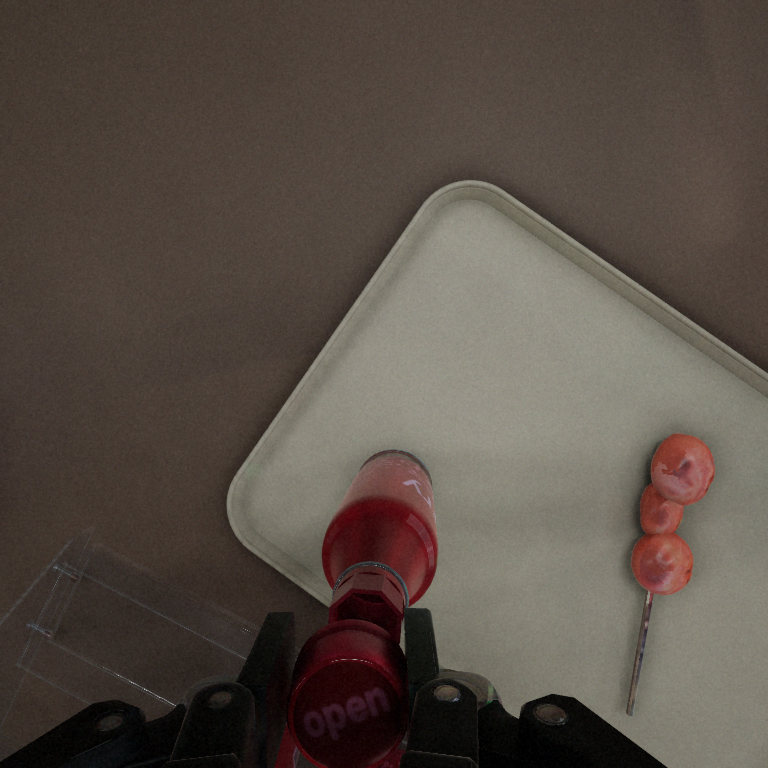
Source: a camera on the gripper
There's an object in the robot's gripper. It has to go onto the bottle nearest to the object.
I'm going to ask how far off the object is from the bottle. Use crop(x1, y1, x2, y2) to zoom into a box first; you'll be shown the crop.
crop(220, 510, 460, 750)
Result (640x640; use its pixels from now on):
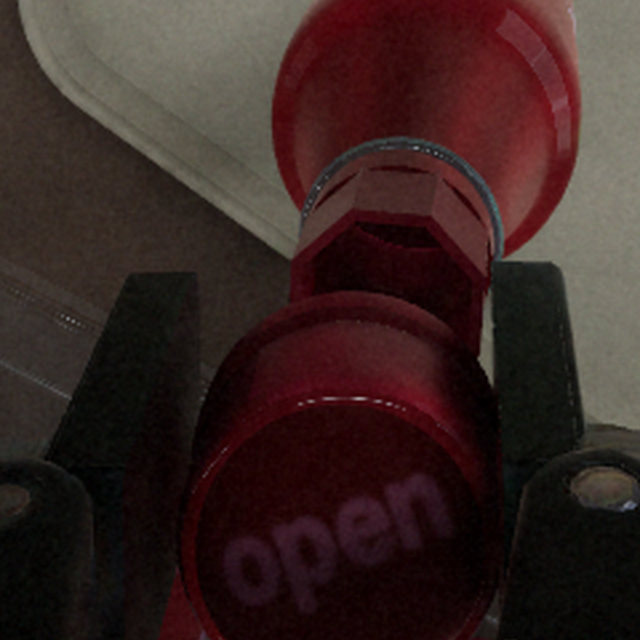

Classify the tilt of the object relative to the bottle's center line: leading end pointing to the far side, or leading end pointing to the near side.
far side

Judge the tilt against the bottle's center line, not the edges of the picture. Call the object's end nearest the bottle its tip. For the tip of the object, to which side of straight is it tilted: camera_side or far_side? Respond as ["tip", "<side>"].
["tip", "far_side"]

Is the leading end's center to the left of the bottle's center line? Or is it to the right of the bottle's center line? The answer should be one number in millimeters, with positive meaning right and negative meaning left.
-1

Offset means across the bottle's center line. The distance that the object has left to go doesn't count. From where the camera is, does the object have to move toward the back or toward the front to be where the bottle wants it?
back

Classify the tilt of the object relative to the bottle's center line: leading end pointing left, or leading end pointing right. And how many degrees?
3° left

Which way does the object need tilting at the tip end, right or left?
Right
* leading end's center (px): (350, 444)
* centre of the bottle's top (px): (385, 307)
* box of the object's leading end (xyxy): [197, 290, 503, 598]
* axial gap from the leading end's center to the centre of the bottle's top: 30 mm
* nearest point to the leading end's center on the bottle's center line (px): (353, 455)
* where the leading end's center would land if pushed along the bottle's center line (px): (382, 298)
